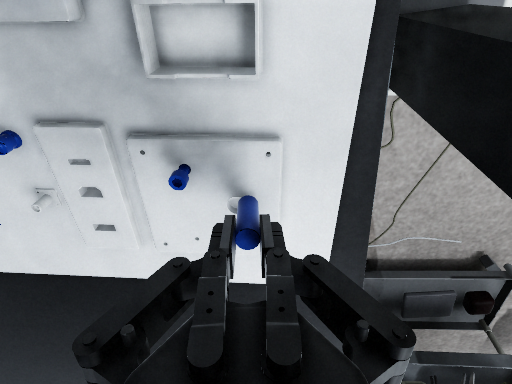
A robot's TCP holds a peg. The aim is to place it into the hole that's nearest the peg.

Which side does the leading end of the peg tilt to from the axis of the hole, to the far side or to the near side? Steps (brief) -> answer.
If it were straight, the peg would be seen about 37° from end-on
It's seen about 27° from end-on
Its rear end leans 37 - 27 = 10° to the near side, so its leading end points to the far side
=> Far side
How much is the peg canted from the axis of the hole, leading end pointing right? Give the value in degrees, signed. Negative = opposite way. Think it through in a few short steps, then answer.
Leading end at [248, 204]
30 mm back along its center line: [247, 224]
If it were straight, that would be at [244, 230]
The difference has a component of 2.3 px right
At about 1.46 px/mm, that's 2.3 / 1.46 = 1.6 mm
Its rear end leans asin(1.6 / 30) = 3° that way, so its leading end points left
=> -3
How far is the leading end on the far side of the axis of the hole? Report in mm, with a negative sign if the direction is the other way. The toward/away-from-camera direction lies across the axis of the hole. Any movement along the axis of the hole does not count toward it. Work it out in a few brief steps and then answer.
Leading end at [248, 204], hole at [237, 205]
Gap along the axis ≈ 3.3 mm
Pushed straight in, it lands at [248, 201]
Its miss has a component of 5.5 px to the near side
Scale that way ≈ 1.02 px/mm
Offset = 5.5 / 1.02 = 5.4 mm
=> -5.4
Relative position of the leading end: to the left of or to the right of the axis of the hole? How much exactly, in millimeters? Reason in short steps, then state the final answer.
Leading end at [248, 204], hole at [237, 205]
Gap along the axis ≈ 3.3 mm
Pushed straight in, it lands at [248, 201]
Its miss has a component of 9.9 px right
Scale that way ≈ 1.27 px/mm
Offset = 9.9 / 1.27 = 7.8 mm
=> Right, 7.8 mm
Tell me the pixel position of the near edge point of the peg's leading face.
[249, 195]
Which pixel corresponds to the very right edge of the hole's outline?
[248, 207]
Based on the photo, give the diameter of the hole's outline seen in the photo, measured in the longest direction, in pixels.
22 px
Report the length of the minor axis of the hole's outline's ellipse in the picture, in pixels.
17 px
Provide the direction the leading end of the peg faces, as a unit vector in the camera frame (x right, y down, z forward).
[-0.02, -0.41, 0.91]
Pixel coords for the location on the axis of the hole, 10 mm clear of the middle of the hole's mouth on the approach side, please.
[236, 213]
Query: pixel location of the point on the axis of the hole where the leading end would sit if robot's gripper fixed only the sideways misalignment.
[237, 208]
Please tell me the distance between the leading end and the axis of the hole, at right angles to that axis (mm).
9.5 mm
